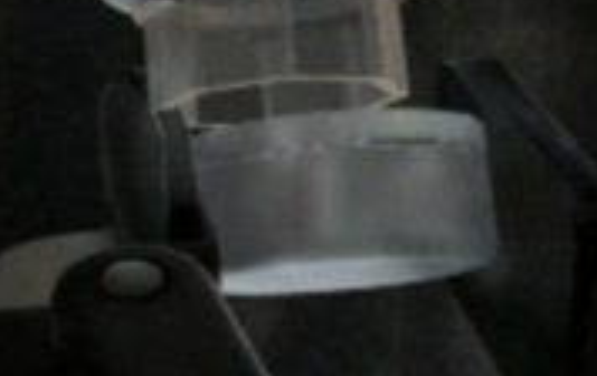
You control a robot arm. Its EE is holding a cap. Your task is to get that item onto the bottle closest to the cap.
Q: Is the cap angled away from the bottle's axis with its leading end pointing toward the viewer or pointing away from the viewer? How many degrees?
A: 0°
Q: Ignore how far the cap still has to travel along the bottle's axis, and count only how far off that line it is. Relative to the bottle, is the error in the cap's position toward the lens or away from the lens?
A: Away from the lens
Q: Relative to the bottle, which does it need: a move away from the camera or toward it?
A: toward
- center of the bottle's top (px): (280, 104)
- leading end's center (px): (323, 141)
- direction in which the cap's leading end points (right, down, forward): [-0.07, -0.95, 0.31]
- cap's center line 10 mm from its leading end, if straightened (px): (335, 252)
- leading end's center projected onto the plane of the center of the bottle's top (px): (319, 106)
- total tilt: 0°
